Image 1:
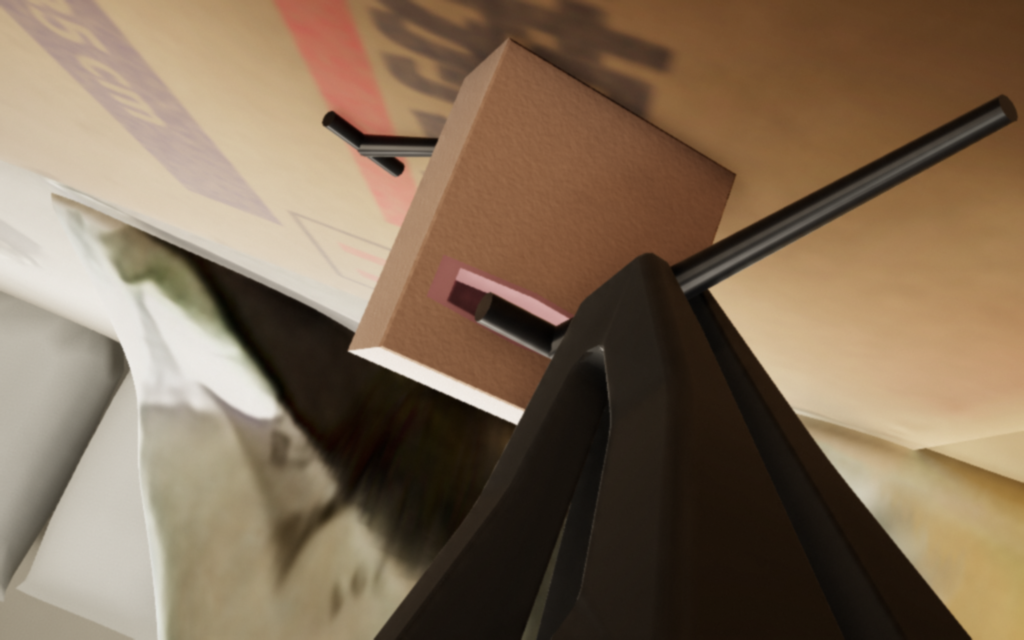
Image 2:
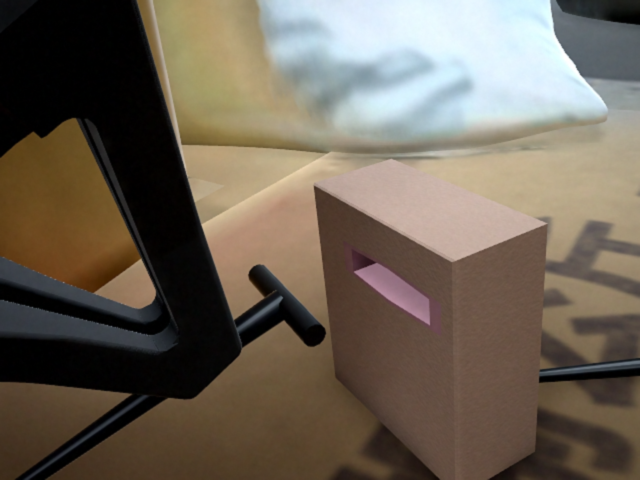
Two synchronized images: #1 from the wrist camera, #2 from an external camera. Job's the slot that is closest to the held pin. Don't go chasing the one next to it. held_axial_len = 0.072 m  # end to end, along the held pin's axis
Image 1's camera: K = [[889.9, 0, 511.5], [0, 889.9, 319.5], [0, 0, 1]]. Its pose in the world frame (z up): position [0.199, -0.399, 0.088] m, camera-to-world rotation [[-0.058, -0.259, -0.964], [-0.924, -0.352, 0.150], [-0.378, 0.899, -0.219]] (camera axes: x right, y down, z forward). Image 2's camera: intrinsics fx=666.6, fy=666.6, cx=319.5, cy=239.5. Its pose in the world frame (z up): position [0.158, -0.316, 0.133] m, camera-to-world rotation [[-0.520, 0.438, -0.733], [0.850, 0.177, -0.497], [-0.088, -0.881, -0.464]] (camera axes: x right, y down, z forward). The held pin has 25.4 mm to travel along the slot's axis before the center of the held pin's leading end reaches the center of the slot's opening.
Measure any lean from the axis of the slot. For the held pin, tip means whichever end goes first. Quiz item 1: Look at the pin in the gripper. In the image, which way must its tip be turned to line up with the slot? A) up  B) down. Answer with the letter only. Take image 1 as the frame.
A
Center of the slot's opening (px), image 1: (525, 319)
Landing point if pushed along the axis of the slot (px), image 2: (395, 256)
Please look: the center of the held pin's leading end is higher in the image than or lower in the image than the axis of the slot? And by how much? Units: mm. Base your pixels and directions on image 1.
Lower, 6 mm
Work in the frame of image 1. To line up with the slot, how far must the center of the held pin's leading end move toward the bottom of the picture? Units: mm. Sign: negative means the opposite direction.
-6
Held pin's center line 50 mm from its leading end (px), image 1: (810, 213)
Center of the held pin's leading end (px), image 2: (293, 295)
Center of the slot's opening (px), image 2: (387, 284)
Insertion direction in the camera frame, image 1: [-0.39, 0.06, 0.92]
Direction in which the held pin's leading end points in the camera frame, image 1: [-0.53, 0.33, 0.78]
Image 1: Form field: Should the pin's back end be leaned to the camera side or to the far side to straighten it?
The back end should be leaned 13° to the camera side.
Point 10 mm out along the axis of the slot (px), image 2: (351, 299)
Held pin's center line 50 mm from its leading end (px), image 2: (77, 446)
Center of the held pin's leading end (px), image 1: (551, 350)
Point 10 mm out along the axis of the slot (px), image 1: (548, 315)
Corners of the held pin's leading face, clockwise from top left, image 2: (263, 260), (320, 320), (329, 335), (271, 275)
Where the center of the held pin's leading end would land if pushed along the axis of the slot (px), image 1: (491, 355)
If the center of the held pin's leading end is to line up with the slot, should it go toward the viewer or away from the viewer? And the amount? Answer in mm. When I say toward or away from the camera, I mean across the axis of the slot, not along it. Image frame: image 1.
Away, 8 mm
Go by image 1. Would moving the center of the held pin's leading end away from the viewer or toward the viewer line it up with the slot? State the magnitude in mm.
Away, 8 mm
